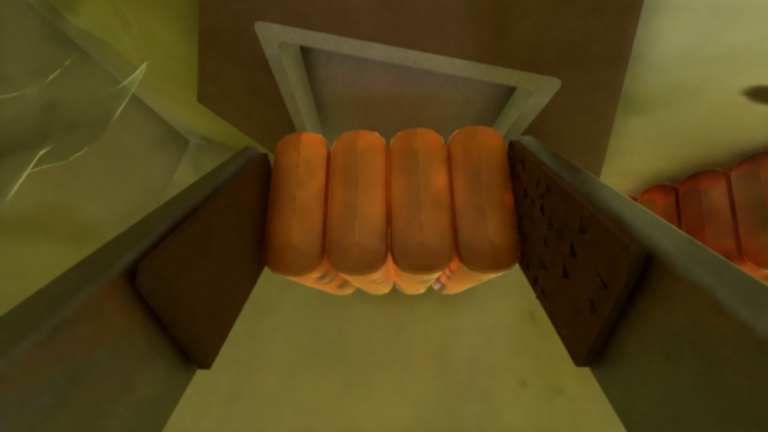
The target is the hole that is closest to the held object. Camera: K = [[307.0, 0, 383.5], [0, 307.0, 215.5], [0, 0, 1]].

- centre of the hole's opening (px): [394, 142]
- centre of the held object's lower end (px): [391, 179]
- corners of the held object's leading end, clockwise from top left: [282, 130], [496, 122], [453, 208], [333, 211]
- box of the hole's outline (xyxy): [274, 39, 536, 197]
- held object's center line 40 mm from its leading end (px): [392, 287]
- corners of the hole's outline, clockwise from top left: [274, 39], [536, 90], [457, 197], [320, 169]
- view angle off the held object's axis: 65.1°
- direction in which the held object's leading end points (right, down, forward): [-0.01, -0.95, 0.31]
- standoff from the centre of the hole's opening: 12.7 mm
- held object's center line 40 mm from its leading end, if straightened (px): [368, 285]
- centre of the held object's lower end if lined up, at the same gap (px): [387, 172]
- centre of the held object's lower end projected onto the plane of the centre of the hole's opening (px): [397, 151]
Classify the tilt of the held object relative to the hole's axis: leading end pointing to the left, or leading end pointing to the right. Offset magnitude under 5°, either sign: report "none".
left
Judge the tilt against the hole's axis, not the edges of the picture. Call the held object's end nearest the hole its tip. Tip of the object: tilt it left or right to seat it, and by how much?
Right by 11.9°
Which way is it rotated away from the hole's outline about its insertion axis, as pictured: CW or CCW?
CCW
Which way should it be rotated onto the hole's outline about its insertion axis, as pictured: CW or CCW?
CW
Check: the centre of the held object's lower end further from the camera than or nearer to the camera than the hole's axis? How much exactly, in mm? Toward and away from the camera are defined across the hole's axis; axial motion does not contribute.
further, 5.7 mm
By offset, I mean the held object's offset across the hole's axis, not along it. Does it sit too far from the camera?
Yes.
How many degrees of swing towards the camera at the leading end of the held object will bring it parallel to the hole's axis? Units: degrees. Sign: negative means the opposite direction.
1.2
